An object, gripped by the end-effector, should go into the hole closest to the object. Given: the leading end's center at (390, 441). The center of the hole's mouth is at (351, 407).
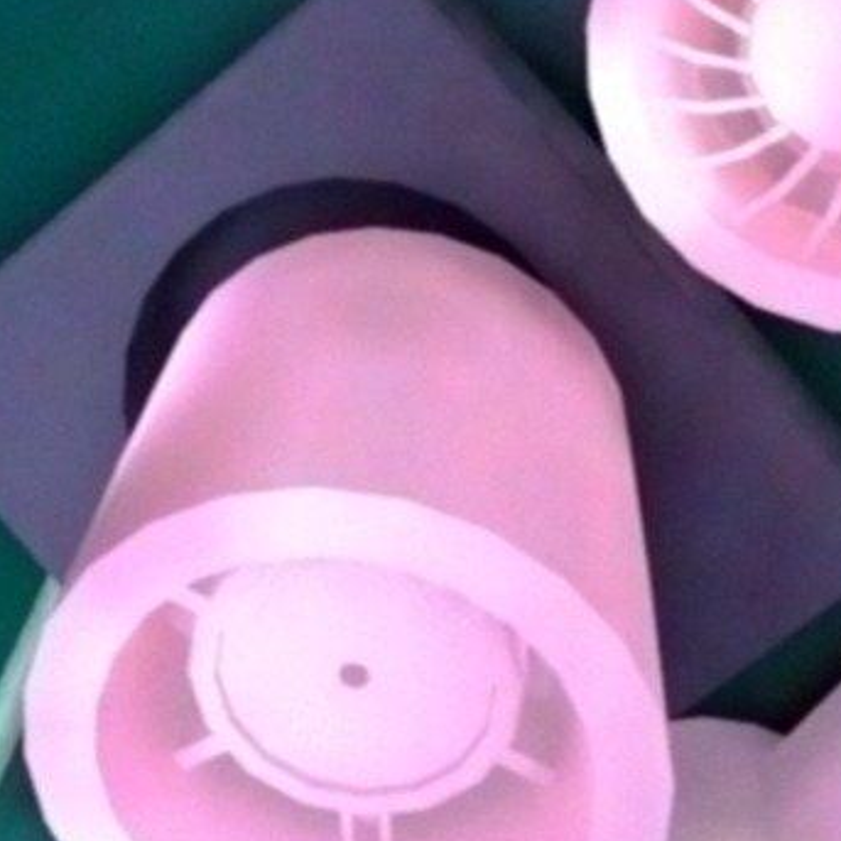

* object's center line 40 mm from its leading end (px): (350, 699)
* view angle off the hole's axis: 26.4°
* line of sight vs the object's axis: 36.9°
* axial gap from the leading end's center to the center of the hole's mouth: 8.4 mm
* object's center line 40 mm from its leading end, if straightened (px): (351, 638)
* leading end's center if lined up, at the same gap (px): (343, 437)
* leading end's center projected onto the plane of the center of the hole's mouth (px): (396, 411)
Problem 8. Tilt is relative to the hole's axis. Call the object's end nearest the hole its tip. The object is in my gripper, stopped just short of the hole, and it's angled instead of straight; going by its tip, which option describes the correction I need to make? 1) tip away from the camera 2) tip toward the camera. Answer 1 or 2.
1
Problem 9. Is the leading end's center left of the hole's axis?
no
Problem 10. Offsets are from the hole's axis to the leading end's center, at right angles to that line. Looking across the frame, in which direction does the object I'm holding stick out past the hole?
To the right.
